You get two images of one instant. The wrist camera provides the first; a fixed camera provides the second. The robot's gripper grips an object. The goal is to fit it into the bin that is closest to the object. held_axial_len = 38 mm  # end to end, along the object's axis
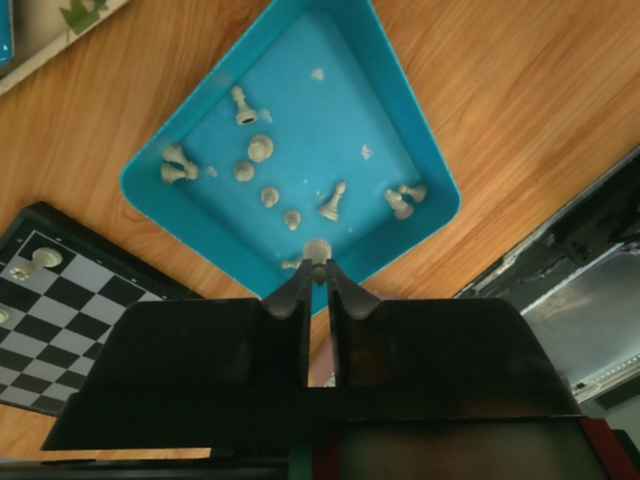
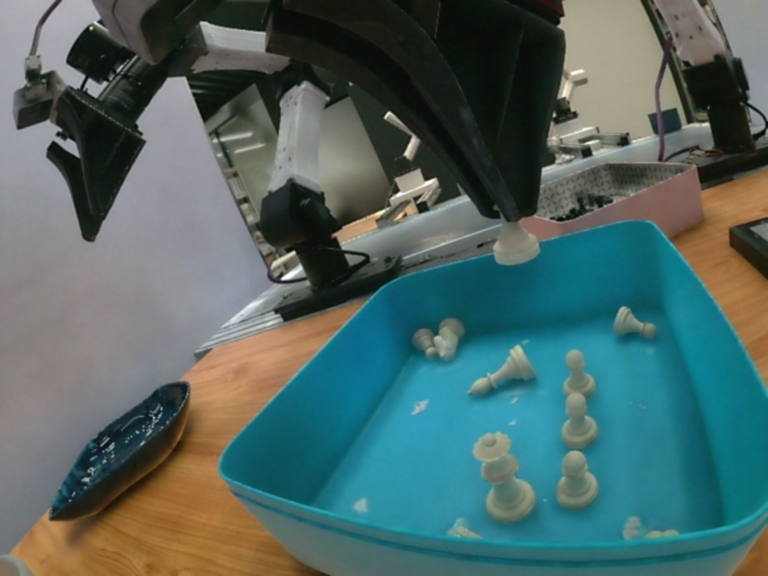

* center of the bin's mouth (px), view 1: (310, 200)
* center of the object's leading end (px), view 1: (316, 250)
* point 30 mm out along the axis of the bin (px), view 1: (315, 216)
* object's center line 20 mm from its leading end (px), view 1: (318, 266)
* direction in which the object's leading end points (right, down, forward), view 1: [-0.06, -0.50, 0.86]
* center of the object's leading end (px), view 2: (517, 255)
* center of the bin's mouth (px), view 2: (480, 327)
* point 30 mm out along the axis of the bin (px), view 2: (455, 260)
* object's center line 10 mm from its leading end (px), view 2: (512, 233)
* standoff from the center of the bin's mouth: 17.0 mm
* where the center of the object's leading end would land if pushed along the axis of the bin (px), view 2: (528, 289)
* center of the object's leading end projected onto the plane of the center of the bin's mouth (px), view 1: (314, 238)
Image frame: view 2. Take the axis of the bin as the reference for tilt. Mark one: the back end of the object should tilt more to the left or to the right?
left
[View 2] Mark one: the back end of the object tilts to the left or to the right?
right
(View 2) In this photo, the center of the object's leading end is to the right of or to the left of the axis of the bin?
right
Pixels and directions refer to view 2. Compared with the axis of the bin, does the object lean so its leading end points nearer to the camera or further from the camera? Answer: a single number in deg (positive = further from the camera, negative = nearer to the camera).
2
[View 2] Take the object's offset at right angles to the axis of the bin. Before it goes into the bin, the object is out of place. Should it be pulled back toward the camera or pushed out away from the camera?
Pulled back
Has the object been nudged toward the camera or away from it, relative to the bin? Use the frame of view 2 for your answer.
Away from it
